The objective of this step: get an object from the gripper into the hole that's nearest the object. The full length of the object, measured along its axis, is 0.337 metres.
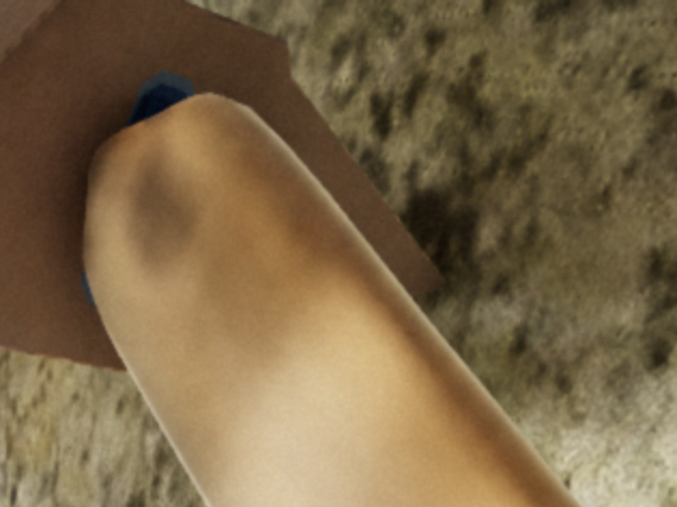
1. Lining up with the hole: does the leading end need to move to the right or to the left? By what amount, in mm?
3.0 mm right
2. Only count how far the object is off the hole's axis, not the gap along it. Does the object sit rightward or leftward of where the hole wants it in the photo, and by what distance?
Leftward, 3.0 mm
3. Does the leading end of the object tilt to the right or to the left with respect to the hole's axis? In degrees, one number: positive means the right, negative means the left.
7
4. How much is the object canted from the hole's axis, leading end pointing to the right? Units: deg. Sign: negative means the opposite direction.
7
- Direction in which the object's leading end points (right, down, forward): [-0.33, -0.55, 0.77]
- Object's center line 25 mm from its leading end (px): (164, 237)
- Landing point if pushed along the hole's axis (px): (116, 171)
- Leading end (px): (119, 173)
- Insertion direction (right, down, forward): [-0.44, -0.46, 0.77]
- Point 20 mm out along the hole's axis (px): (190, 232)
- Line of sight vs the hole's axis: 25°
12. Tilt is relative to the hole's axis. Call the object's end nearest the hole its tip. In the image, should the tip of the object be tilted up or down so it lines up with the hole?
down
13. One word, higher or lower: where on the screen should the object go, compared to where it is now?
lower
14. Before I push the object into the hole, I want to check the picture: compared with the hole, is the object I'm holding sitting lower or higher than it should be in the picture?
higher
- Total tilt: 8°
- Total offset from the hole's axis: 4.9 mm
